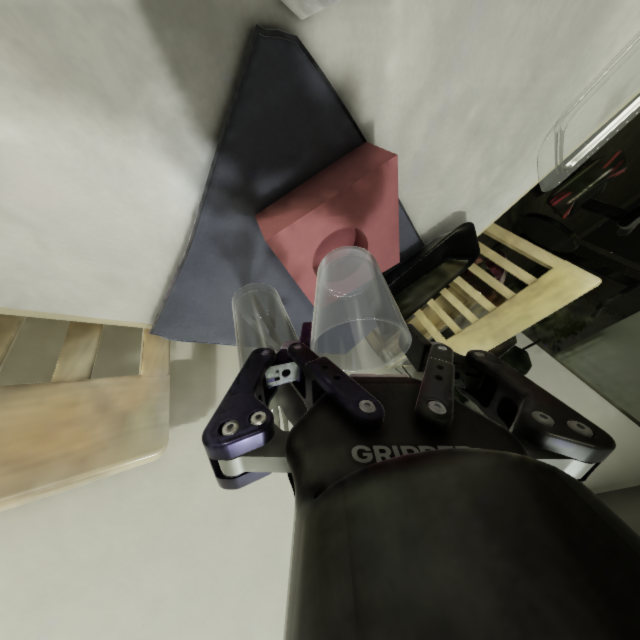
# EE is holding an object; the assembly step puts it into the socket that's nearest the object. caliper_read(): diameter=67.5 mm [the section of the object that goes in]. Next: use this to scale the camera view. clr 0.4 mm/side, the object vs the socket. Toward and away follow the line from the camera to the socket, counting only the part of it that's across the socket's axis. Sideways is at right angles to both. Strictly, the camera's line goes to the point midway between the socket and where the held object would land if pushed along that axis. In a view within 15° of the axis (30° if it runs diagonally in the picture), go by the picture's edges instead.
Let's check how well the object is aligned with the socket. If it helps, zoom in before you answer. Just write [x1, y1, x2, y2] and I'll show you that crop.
[270, 210, 460, 400]
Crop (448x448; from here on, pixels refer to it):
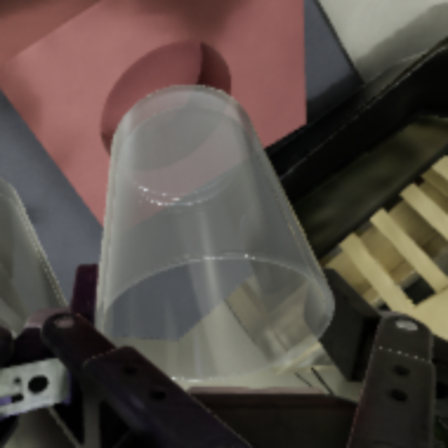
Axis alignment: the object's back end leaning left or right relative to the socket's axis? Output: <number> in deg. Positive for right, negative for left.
-16
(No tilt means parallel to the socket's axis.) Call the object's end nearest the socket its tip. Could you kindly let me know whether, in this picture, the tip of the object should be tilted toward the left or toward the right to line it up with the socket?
The tip should be tilted toward the left.
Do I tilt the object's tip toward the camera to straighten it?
Yes.
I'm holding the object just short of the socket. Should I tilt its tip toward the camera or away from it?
Toward the camera.
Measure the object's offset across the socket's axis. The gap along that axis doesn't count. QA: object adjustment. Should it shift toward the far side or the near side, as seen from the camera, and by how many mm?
Near side, 3.7 mm
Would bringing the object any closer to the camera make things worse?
No
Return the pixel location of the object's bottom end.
[181, 147]
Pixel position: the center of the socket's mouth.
[167, 113]
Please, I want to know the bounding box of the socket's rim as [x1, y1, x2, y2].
[100, 41, 231, 170]
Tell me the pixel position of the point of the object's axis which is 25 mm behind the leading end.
[187, 182]
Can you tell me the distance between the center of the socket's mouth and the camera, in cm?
23.0 cm
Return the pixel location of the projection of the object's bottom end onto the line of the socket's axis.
[185, 136]
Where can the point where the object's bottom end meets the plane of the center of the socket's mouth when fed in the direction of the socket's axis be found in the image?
[163, 123]
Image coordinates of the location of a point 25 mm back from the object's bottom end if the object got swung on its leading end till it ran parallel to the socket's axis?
[207, 181]
